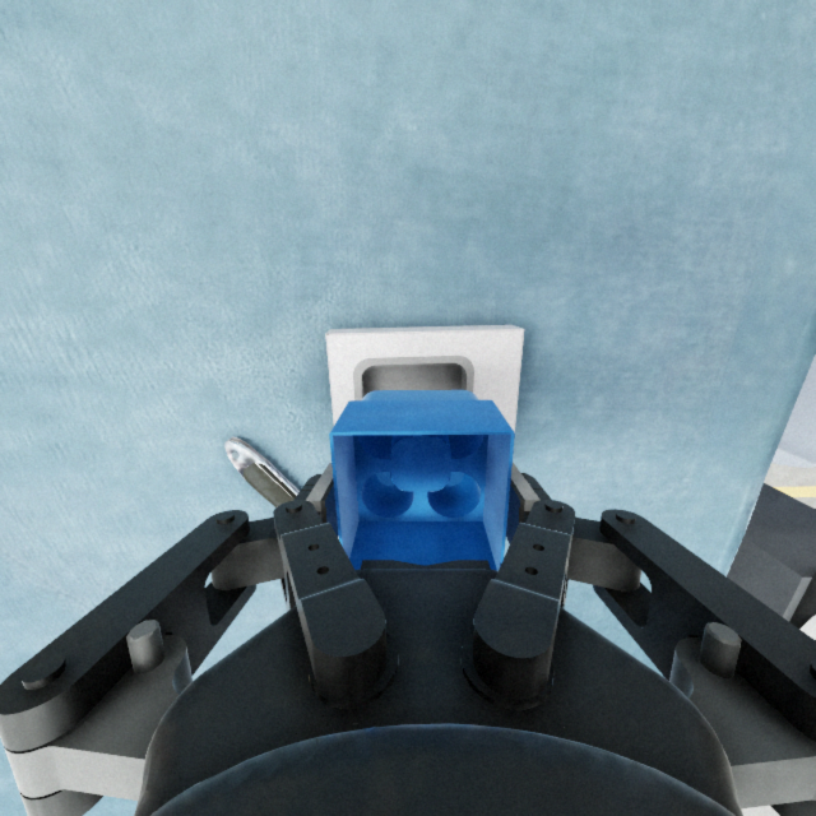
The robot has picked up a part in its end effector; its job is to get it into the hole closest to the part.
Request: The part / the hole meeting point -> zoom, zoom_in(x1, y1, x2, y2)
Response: zoom_in(280, 260, 560, 540)
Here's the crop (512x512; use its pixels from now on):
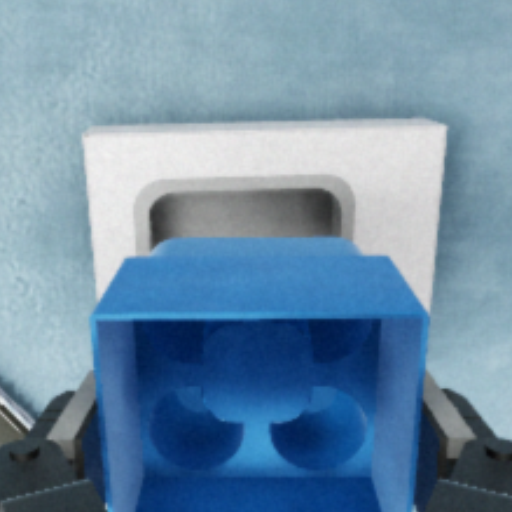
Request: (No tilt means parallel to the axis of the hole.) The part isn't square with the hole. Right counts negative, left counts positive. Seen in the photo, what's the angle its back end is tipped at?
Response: 5°
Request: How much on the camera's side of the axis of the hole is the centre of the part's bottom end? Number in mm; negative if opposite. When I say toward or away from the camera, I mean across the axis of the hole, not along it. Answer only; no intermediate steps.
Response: -5.1
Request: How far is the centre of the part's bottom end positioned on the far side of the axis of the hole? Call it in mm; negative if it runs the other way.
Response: +5.1
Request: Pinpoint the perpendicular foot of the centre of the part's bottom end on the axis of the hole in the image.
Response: (256, 320)
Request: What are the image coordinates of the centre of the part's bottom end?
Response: (255, 337)
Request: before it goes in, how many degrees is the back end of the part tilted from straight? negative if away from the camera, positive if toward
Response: +2°
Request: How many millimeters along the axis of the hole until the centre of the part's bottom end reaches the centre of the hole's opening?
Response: 30.8 mm
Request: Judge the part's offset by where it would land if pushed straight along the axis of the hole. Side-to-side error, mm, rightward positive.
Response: -1.5 mm
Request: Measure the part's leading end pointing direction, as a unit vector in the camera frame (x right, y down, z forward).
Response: [0.02, -0.32, 0.95]
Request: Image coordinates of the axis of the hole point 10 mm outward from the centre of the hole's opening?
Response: (249, 293)
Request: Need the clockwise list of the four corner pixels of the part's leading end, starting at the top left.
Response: (145, 237), (366, 236), (356, 428), (156, 428)
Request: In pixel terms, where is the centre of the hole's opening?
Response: (246, 282)
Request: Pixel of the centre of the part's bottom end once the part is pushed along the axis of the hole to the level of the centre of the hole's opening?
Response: (245, 297)
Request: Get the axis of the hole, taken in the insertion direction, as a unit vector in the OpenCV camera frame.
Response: [-0.08, -0.33, 0.94]
